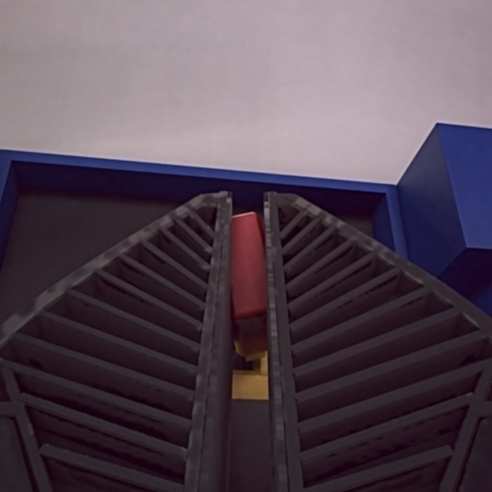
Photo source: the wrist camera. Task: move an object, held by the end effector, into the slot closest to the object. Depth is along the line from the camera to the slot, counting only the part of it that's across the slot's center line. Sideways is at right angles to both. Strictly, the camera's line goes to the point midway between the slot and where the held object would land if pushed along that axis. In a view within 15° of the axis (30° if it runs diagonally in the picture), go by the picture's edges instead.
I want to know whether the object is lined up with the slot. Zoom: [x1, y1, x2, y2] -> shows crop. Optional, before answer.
[150, 220, 370, 440]
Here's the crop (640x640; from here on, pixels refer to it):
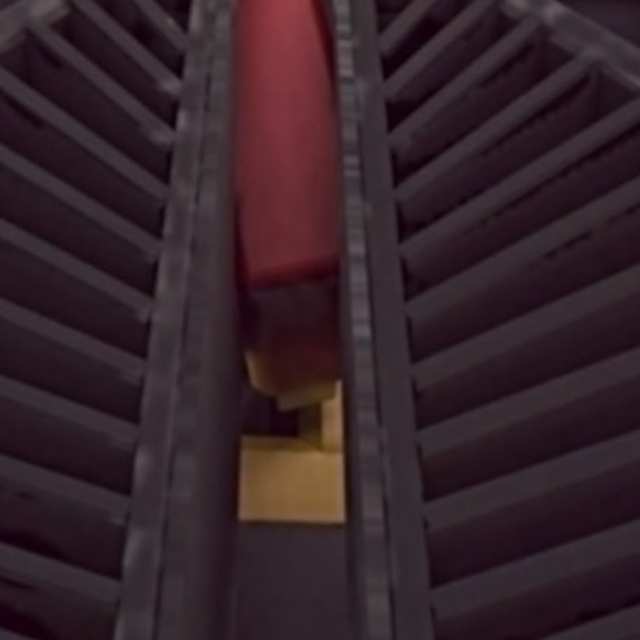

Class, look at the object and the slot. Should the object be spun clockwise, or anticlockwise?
clockwise

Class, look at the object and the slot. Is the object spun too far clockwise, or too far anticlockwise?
anticlockwise

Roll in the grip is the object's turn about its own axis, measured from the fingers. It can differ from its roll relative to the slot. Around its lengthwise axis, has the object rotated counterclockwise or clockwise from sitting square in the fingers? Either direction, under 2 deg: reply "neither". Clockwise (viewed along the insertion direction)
counterclockwise

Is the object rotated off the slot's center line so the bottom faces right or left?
right

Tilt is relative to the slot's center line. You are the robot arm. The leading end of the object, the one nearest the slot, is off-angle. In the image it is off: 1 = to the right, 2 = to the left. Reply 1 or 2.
1

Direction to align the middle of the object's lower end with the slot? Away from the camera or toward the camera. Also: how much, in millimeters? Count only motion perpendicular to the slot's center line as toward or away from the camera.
toward, 1.0 mm

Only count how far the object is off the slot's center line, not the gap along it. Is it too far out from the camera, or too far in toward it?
Too far out from the camera, 1.0 mm.

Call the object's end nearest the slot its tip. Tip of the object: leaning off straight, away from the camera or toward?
Away
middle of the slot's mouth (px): (262, 346)
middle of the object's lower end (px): (290, 329)
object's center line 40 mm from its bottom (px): (279, 136)
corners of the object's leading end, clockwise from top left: (244, 262), (302, 249), (337, 399), (278, 412)
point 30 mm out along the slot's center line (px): (336, 162)
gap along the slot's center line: 2.7 mm
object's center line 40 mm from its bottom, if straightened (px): (412, 47)
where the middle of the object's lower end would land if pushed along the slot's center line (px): (284, 342)
